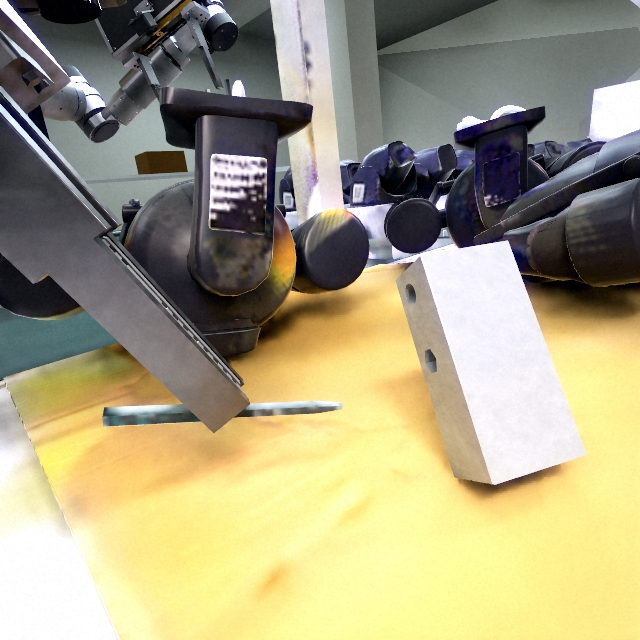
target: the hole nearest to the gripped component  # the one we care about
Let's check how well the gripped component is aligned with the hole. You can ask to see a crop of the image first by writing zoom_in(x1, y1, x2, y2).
zoom_in(210, 250, 510, 550)
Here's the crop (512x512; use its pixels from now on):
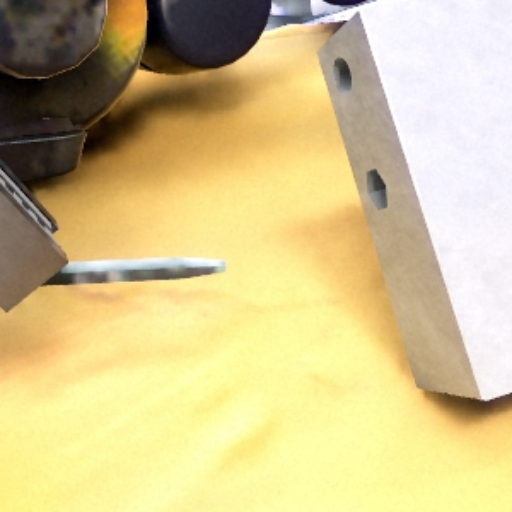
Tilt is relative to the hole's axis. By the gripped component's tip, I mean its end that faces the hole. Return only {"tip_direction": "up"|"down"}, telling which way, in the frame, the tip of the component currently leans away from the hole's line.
{"tip_direction": "down"}
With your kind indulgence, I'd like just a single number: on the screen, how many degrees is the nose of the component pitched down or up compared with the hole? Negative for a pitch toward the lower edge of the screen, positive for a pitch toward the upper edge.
-10°
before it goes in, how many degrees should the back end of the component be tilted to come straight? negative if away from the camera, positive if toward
-5°
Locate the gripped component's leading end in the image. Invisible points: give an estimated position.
(224, 266)
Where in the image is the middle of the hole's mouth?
(376, 189)
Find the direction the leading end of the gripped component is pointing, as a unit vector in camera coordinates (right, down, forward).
[0.96, 0.01, 0.28]
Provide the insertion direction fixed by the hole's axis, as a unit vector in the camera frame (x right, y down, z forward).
[0.95, -0.19, 0.24]
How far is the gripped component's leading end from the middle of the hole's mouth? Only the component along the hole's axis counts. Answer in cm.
3.27 cm
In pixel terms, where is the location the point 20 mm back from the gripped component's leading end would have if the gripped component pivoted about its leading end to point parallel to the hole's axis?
(117, 292)
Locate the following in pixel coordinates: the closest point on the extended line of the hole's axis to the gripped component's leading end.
(217, 226)
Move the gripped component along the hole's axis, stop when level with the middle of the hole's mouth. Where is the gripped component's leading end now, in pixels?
(383, 226)
